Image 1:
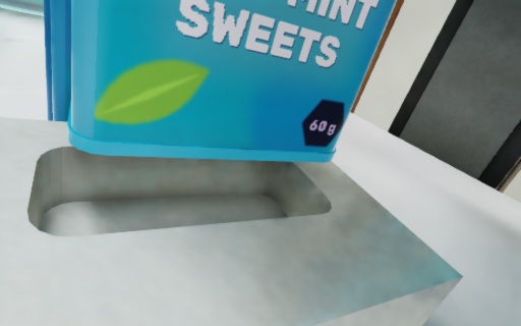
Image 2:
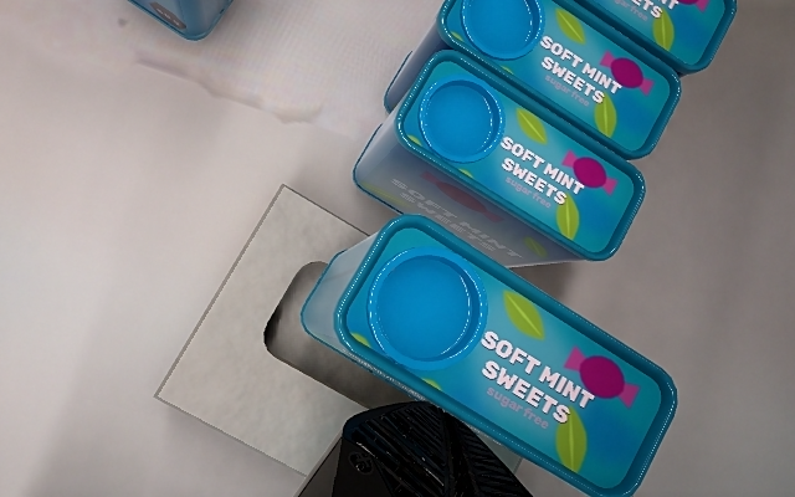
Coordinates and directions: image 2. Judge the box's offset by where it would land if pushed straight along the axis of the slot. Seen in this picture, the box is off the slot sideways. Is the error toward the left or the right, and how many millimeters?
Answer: Toward the right, 9.4 mm
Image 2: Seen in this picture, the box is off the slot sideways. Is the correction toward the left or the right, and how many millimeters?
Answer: Toward the left, 9.4 mm
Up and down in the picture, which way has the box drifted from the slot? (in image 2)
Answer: Up
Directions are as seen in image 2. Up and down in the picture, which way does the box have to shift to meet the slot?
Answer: Down
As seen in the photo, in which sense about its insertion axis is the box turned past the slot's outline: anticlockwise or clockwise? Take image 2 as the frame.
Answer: clockwise
